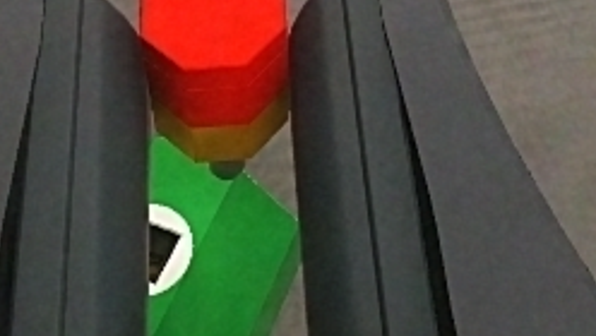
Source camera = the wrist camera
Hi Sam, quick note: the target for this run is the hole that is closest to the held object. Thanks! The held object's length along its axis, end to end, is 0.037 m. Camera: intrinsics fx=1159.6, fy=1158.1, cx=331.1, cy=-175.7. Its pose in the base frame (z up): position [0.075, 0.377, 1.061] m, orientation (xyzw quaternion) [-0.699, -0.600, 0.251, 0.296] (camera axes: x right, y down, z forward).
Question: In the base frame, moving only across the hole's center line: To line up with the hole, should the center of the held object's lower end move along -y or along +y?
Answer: -y
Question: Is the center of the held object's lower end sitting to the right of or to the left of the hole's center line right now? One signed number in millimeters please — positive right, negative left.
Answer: 12.6
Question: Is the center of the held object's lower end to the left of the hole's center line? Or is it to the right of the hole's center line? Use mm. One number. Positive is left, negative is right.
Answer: -12.6
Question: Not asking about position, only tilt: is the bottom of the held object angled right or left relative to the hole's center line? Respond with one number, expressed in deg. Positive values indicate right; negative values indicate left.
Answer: -1
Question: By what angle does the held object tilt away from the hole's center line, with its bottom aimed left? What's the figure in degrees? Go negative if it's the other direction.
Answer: 1
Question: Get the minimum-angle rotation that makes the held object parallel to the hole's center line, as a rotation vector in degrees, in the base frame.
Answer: [1, -1, 0]
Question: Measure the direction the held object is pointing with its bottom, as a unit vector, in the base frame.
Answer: [-0.02, -0.01, -1.00]
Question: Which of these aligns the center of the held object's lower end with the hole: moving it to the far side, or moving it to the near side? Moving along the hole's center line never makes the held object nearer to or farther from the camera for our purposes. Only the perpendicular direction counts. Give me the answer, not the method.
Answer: near side
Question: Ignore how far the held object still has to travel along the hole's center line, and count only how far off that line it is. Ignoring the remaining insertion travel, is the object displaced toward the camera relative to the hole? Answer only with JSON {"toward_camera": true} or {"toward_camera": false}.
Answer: {"toward_camera": false}
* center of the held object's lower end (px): (227, 169)
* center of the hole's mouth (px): (144, 249)
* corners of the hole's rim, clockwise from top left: (135, 218), (178, 236), (154, 280), (110, 262)
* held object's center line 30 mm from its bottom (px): (216, 41)
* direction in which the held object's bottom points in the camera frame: [-0.02, 0.70, 0.71]
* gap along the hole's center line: 9.7 mm
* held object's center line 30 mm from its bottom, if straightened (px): (212, 36)
